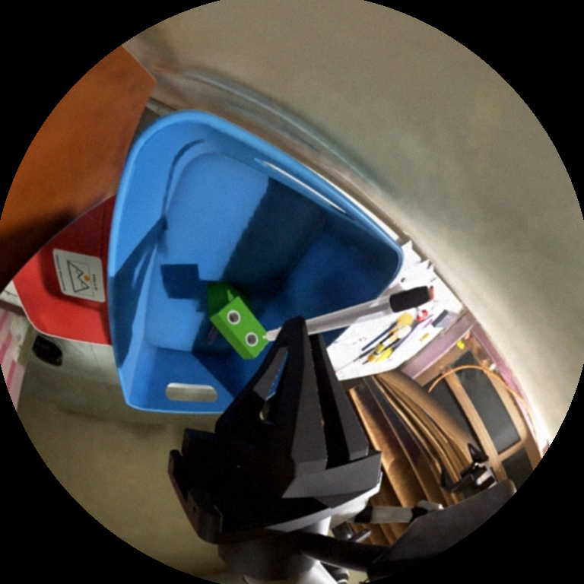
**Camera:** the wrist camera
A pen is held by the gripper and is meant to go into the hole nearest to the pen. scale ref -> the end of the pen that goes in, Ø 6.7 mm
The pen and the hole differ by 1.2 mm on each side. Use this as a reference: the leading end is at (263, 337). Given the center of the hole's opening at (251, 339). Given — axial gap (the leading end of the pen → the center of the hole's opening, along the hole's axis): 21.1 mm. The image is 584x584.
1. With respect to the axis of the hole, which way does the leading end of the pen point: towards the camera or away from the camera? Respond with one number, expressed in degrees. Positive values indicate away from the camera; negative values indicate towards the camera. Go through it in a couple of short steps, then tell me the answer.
Leading end at (263, 337)
50 mm back along its center line: (311, 326)
If it were straight, that would be at (312, 325)
The difference has a component of 1.3 px towards the camera
At about 1.22 px/mm, that's 1.3 / 1.22 = 1.1 mm
Its back end leans asin(1.1 / 50) = 1° that way, so its leading end points away from the camera
Answer: 1
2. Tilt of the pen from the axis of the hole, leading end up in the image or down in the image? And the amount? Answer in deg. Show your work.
Leading end at (263, 337)
50 mm back along its center line: (311, 326)
If it were straight, that would be at (312, 325)
The difference has a component of 0.8 px down in the image
At about 1.79 px/mm, that's 0.8 / 1.79 = 0.4 mm
Its back end leans asin(0.4 / 50) = 0° that way
Answer: 0°
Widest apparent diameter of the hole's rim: 11 px
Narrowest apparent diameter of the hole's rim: 9 px
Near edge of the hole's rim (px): (247, 340)
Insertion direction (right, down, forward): [-0.65, 0.30, 0.70]
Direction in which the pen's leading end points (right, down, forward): [-0.63, 0.29, 0.72]
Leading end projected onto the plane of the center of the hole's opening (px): (249, 340)
